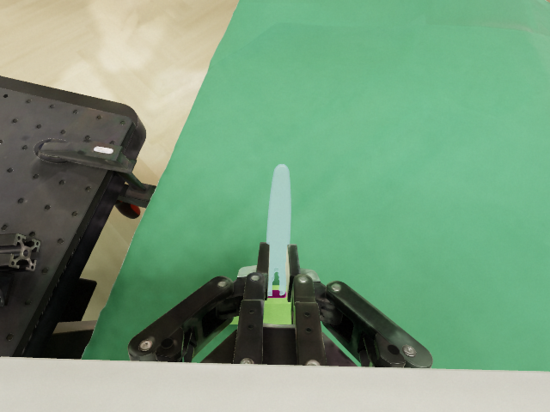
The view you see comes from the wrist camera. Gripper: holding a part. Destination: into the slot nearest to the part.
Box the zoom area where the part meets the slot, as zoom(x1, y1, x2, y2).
zoom(220, 240, 320, 340)
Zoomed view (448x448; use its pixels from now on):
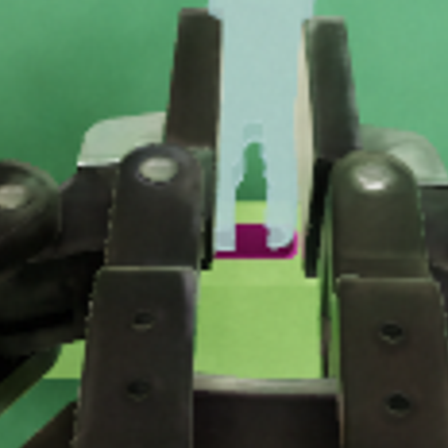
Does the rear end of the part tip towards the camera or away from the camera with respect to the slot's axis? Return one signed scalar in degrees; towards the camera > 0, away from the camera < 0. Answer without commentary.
-8.9
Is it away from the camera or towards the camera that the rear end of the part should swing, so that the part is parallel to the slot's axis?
Towards
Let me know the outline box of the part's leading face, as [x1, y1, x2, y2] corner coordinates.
[205, 222, 293, 251]
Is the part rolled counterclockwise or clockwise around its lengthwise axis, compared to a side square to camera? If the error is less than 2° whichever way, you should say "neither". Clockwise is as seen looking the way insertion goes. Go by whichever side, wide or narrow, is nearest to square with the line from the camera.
Counterclockwise
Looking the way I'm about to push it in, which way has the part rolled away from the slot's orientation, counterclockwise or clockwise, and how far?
Counterclockwise, 5.1°.
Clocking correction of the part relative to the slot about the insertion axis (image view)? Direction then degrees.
CW 5.1 deg
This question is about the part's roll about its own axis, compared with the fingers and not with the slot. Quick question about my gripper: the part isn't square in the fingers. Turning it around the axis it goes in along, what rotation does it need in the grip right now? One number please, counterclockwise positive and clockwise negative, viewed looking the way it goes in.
-6.7°
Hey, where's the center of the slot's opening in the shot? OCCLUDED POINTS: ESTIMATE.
(247, 240)
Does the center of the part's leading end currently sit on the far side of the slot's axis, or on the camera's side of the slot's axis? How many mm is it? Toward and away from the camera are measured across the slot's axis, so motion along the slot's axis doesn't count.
Camera's side, 6.2 mm
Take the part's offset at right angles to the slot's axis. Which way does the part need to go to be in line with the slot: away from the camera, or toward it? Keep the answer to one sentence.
It needs to go away from the camera.
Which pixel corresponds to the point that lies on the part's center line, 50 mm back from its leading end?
(260, 23)
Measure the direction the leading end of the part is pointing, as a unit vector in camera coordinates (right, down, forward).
[-0.03, 0.85, 0.52]
